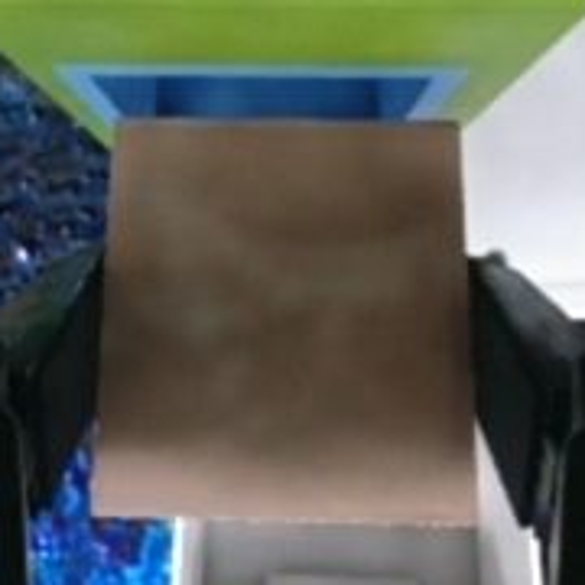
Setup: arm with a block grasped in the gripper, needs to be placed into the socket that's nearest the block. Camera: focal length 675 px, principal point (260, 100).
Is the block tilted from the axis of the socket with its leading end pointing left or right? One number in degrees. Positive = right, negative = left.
0

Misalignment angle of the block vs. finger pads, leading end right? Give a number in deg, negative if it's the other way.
0

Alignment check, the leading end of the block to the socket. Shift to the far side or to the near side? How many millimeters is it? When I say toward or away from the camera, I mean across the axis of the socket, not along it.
Can't tell exactly from this view: probably between 0.0 mm and 12.0 mm to the far side. I'd look again from closer, or from another side.

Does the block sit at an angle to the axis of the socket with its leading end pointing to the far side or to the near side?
Near side

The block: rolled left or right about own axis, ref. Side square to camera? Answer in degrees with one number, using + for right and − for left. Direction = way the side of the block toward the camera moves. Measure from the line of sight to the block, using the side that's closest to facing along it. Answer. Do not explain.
1

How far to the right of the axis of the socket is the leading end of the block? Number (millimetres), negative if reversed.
4.3
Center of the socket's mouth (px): (263, 122)
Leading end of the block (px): (284, 144)
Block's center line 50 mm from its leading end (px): (282, 406)
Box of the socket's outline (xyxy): [87, 75, 434, 154]
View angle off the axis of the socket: 75°
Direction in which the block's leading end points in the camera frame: [0.01, -0.98, 0.21]
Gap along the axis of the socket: 5.4 mm
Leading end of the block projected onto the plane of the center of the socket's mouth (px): (284, 118)
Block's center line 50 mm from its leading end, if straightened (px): (282, 410)
